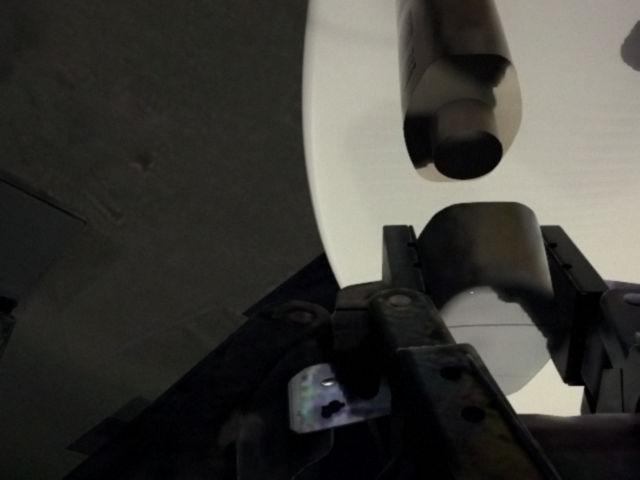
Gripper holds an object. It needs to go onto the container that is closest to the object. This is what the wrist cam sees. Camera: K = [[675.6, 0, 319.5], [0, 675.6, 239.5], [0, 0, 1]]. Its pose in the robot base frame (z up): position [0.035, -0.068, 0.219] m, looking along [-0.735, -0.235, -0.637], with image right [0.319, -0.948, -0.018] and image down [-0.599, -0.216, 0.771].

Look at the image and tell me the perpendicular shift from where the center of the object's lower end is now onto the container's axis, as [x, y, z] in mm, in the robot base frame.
[5.2, -0.4, 0.0]
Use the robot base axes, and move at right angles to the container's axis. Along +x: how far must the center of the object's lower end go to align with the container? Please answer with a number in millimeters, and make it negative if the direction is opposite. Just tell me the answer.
+5
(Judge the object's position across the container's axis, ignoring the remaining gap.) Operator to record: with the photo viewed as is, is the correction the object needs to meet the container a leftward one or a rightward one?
Rightward
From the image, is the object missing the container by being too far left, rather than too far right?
Yes
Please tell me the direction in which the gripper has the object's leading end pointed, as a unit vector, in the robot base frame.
[-0.02, 0.01, -1.00]
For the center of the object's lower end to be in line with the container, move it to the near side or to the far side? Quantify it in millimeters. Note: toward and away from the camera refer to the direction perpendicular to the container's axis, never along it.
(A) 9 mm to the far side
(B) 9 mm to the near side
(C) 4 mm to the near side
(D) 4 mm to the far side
C
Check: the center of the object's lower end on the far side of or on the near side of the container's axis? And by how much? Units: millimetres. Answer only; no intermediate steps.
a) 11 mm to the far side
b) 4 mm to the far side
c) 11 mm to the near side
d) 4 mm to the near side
b
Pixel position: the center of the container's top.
x=468, y=155
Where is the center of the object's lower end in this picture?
x=473, y=267
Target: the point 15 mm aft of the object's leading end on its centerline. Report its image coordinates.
x=482, y=320
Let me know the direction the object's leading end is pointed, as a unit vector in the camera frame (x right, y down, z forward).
[0.01, -0.76, 0.65]
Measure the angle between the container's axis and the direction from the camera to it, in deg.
44
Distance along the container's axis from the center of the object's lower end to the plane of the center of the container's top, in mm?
33 mm
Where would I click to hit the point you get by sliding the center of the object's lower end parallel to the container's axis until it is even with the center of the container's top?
x=457, y=168
